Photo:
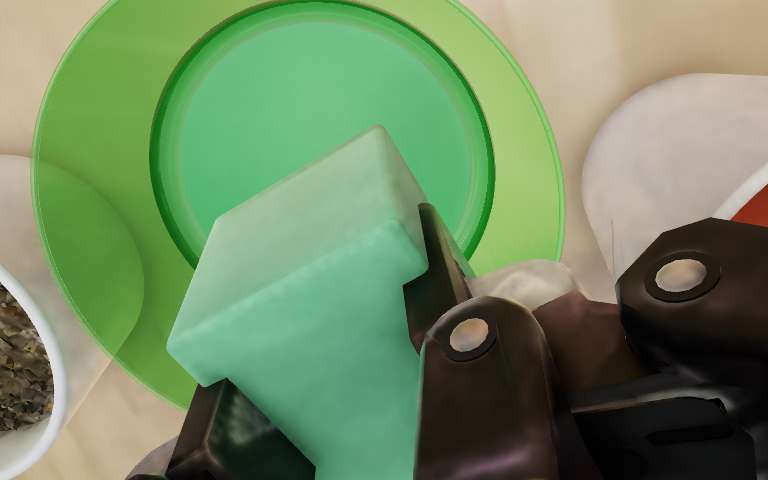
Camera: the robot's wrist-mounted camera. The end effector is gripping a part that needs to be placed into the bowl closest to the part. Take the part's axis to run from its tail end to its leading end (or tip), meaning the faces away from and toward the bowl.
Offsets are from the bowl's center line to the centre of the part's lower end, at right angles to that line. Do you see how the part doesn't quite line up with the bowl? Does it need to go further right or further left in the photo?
It needs to go further left.
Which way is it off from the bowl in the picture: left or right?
Right
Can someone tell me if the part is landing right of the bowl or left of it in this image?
It's landing right of it.
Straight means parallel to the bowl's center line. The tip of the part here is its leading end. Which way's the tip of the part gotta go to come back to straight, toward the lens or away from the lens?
Away
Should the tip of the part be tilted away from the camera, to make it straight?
Yes
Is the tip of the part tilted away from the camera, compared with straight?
No
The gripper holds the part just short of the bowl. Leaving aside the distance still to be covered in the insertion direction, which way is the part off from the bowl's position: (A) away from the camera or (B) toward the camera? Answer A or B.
A
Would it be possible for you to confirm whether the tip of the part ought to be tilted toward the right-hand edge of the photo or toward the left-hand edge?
It ought to be tilted toward the right-hand edge.
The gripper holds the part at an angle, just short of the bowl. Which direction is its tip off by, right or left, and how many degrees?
Left, 7 degrees
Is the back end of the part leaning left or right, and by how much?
Right, 7°
